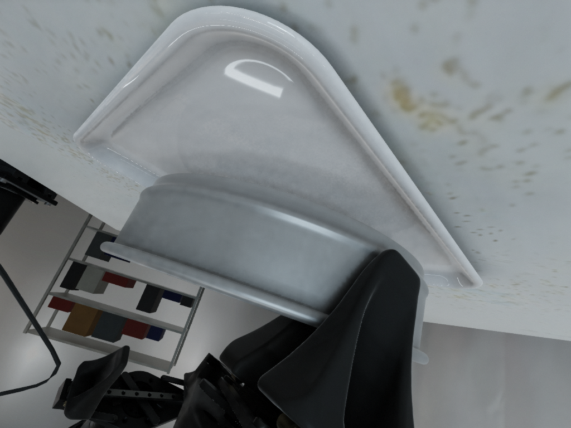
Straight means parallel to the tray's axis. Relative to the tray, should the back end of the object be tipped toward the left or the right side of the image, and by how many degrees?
Toward the right side, 2 degrees
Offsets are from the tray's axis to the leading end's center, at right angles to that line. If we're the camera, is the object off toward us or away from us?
away from us
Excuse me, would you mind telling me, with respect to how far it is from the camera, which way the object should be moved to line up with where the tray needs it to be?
Nearer the camera
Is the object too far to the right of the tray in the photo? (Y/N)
N
